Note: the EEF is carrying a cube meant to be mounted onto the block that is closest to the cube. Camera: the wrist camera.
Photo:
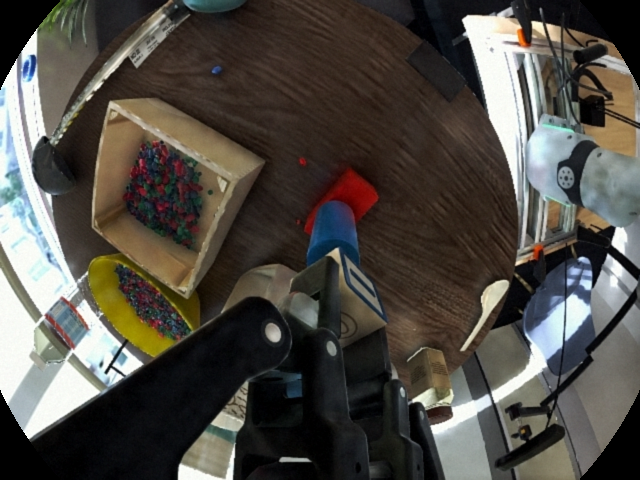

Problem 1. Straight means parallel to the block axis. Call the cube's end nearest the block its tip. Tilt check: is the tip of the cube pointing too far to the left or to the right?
left
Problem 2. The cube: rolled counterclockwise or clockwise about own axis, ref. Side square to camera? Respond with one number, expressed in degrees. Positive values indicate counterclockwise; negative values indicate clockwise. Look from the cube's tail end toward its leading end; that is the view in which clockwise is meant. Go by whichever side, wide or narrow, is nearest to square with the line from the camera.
33
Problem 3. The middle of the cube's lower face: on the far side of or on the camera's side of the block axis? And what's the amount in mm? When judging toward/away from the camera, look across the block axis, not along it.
far side, 0.5 mm
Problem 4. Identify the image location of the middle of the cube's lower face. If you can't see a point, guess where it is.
[332, 281]
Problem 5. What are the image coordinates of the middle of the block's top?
[333, 263]
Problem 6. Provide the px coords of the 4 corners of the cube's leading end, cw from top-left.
[289, 279], [339, 244], [374, 282], [326, 312]
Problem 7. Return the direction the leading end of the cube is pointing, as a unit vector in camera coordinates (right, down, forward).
[-0.02, -0.47, 0.88]
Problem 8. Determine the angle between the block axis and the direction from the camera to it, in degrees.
34°
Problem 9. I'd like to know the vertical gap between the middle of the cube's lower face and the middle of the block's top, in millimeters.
15.4 mm
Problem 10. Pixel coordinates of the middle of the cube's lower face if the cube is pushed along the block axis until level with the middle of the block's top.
[333, 264]
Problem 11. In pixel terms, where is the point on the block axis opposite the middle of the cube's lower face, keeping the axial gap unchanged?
[332, 280]
